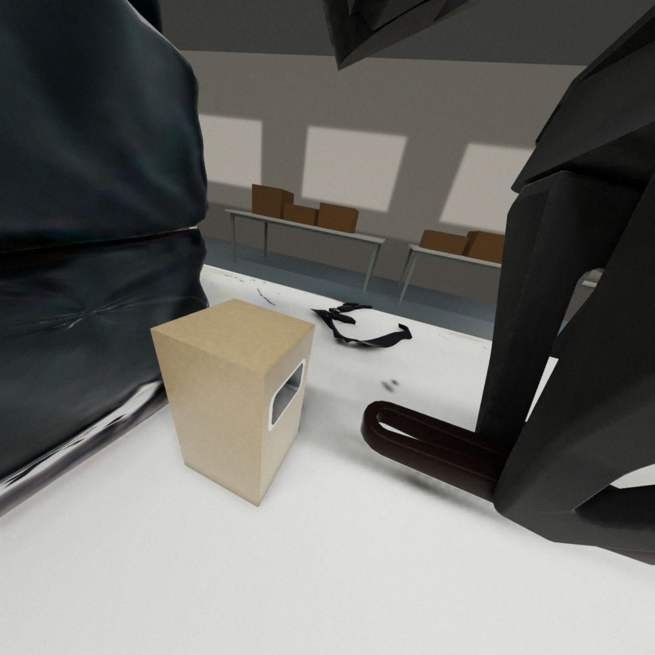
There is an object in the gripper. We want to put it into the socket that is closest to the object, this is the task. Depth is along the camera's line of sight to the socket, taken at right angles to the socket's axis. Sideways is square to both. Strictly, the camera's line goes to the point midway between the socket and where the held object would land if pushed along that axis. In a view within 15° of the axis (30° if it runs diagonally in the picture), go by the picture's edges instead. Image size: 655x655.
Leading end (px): (362, 417)
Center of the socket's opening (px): (288, 391)
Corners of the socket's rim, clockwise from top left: (303, 360), (299, 387), (271, 428), (273, 397)
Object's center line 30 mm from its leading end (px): (457, 454)
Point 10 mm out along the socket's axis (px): (313, 402)
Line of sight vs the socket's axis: 73.4°
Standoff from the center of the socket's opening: 27.7 mm
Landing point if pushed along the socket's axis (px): (289, 387)
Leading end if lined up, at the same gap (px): (360, 421)

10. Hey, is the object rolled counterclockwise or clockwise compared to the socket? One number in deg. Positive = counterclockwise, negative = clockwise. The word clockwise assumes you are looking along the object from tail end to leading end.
0.4

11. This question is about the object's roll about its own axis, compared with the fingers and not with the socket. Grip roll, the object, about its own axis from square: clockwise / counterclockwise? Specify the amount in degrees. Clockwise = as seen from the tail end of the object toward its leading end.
0.0°

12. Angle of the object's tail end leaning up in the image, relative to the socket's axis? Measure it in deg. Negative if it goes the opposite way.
0.7

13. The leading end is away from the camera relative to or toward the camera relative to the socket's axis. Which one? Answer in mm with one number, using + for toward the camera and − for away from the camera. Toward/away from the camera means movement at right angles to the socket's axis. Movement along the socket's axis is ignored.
1.3

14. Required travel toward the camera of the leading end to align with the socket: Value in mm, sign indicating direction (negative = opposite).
-1.3
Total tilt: 0.8°
